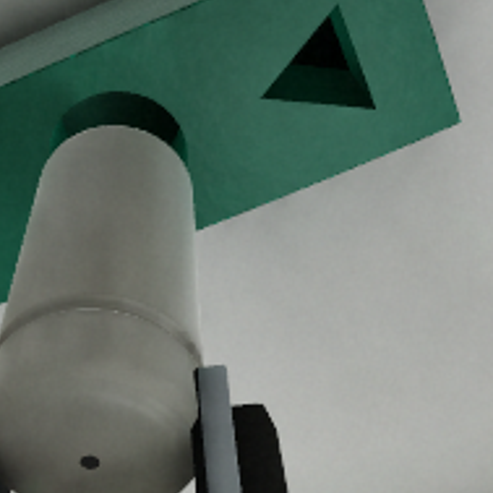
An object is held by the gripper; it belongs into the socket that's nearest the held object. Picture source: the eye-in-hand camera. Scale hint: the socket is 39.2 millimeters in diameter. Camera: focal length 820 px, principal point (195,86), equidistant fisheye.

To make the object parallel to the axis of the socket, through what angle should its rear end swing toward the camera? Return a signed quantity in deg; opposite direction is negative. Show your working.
If it were straight, the object would be seen about 28° from end-on
It's seen about 30° from end-on
Its rear end leans 30 - 28 = 2° away from the camera, so its leading end points toward the camera
So: 2
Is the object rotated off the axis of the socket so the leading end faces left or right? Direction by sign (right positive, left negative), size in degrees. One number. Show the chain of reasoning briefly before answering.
Leading end at (116,190)
50 mm back along its center line: (103,319)
If it were straight, that would be at (107,311)
The difference has a component of 3.2 px left
At about 5.27 px/mm, that's 3.2 / 5.27 = 0.6 mm
Its rear end leans asin(0.6 / 50) = 1° that way, so its leading end points right
So: 1
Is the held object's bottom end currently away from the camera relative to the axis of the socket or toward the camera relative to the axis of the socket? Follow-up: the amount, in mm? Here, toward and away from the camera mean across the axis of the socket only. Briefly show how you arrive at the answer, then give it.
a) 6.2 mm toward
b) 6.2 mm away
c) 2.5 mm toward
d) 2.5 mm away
Leading end at (116,190), socket at (118,156)
Gap along the axis ≈ 32.6 mm
Pushed straight in, it lands at (120,136)
Its miss has a component of 20.2 px toward the camera
Scale that way ≈ 3.24 px/mm
Offset = 20.2 / 3.24 = 6.2 mm
So: a
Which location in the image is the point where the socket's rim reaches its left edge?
(49,150)
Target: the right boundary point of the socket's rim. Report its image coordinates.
(187,162)
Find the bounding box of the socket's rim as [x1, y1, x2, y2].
[49, 91, 187, 216]
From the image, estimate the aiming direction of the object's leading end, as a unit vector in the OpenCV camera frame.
[-0.03, -0.38, 0.92]
